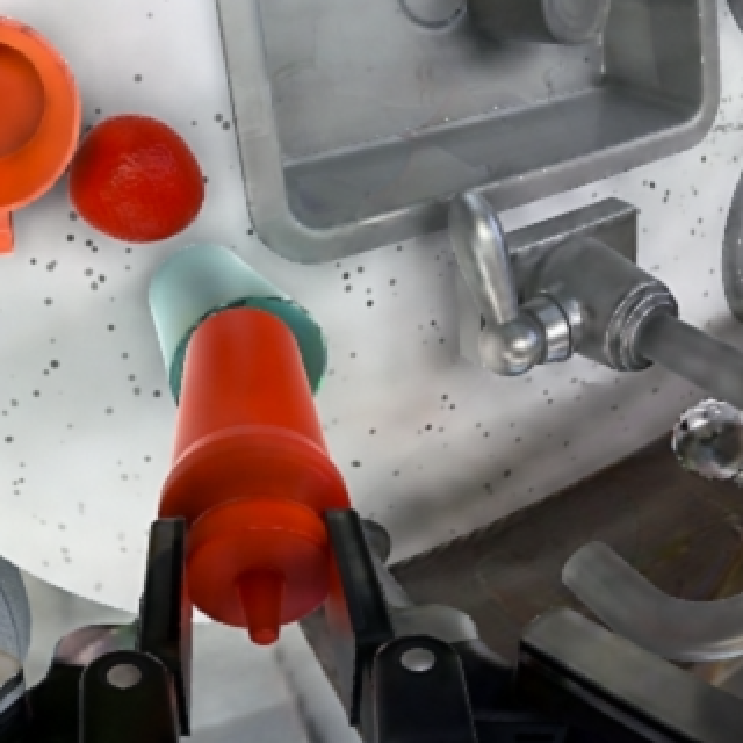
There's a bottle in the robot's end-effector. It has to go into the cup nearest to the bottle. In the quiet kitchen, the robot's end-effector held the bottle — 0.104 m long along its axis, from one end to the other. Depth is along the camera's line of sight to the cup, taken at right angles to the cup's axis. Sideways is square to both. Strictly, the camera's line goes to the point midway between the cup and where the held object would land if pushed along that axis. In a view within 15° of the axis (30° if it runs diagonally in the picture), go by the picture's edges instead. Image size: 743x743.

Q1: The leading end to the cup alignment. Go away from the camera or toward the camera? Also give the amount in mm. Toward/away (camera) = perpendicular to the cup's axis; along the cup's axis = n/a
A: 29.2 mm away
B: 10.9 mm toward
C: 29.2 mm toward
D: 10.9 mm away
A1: D
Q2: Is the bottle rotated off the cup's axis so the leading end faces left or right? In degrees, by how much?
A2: 13° right
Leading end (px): (242,356)
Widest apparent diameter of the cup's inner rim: 155 px
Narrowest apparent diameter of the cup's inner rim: 131 px
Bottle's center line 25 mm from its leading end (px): (245,401)
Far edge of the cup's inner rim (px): (286,422)
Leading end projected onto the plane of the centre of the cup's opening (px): (233,343)
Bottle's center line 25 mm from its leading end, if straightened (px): (270,397)
